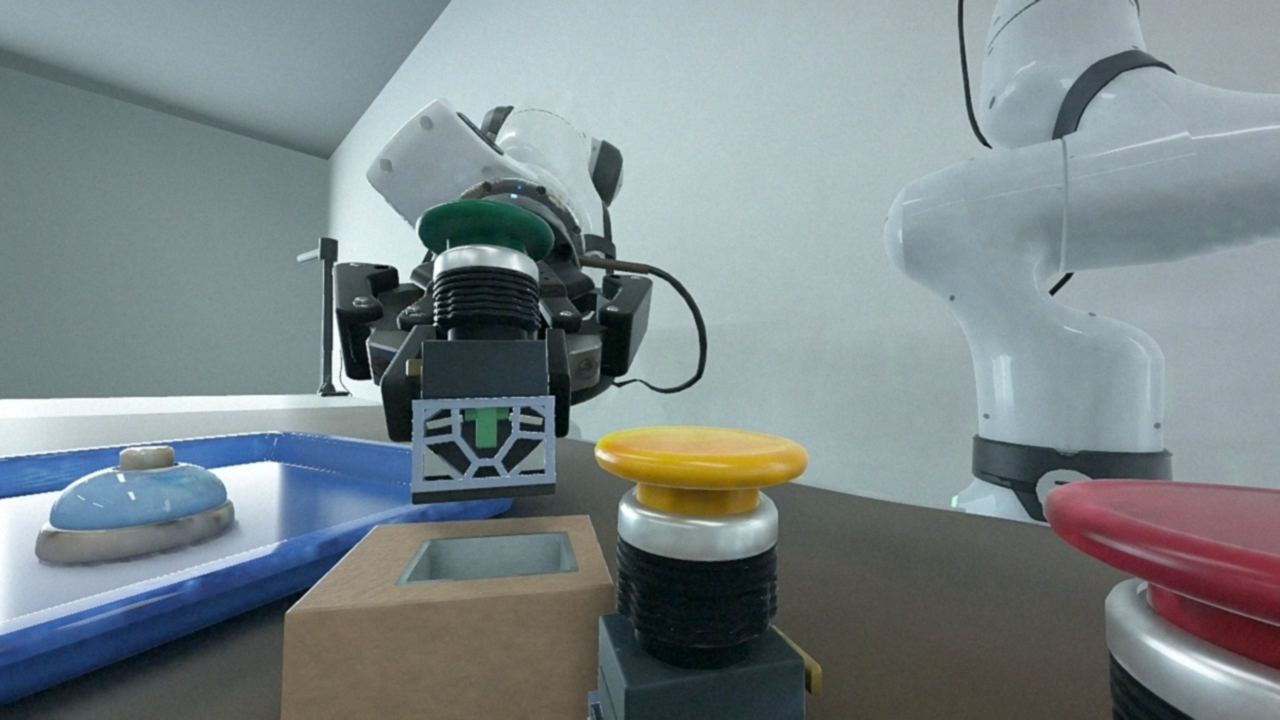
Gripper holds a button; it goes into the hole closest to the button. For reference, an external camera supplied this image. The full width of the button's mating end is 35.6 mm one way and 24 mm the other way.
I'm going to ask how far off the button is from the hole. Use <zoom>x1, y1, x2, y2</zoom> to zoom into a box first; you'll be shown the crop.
<zoom>130, 110, 720, 700</zoom>
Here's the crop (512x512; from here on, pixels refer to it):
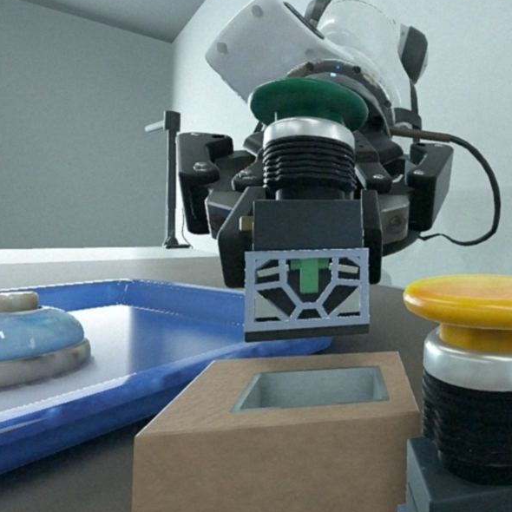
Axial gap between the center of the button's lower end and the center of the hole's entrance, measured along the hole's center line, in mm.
16.3 mm
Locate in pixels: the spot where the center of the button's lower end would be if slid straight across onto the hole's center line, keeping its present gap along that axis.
(318, 333)
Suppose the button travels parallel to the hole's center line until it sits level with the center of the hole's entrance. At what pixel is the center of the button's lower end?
(310, 385)
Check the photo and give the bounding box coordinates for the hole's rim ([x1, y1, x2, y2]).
[238, 366, 381, 409]
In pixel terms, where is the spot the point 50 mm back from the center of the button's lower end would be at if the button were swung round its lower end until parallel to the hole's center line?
(316, 178)
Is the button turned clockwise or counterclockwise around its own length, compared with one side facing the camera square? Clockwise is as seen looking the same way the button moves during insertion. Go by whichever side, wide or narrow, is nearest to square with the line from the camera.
Clockwise
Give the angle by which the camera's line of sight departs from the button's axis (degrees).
83.9 degrees
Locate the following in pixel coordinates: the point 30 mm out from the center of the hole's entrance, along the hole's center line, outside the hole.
(320, 291)
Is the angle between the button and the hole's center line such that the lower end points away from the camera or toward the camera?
Toward
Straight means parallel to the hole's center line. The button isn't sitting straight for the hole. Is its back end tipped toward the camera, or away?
Away
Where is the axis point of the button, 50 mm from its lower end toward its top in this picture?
(313, 182)
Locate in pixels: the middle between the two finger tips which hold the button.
(303, 266)
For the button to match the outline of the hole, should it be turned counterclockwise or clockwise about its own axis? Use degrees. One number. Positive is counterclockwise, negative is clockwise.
-0.8
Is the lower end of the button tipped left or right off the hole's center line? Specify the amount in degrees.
Right, 1.2 degrees
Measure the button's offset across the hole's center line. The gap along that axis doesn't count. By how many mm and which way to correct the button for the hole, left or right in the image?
2.1 mm right
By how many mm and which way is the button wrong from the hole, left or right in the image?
2.1 mm left
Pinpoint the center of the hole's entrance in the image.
(317, 385)
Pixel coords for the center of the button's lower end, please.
(311, 334)
